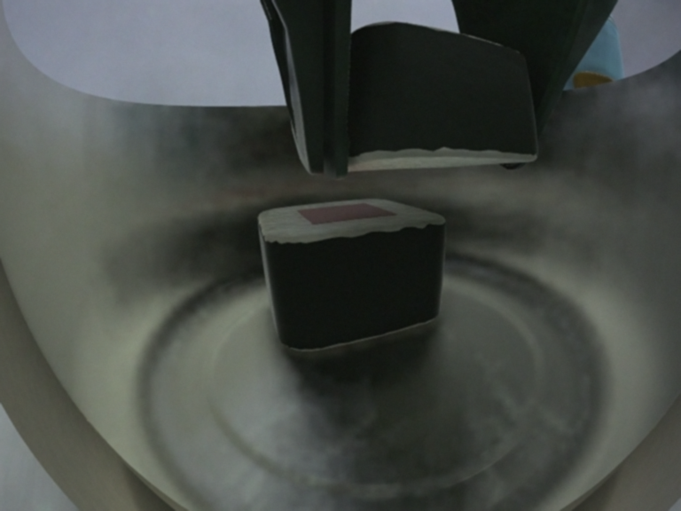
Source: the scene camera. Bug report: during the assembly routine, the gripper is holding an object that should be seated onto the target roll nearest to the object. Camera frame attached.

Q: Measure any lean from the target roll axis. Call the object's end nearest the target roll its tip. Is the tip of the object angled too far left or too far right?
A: Too far right
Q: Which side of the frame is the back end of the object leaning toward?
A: Left
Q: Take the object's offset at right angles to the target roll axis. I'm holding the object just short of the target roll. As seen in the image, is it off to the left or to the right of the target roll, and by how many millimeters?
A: To the right, 20.7 mm
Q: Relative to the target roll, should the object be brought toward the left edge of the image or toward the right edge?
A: It should be brought toward the left edge.
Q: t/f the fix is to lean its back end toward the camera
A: true
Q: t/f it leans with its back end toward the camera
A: false
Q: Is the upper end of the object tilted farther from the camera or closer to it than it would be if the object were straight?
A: farther
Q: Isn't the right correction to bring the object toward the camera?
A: No
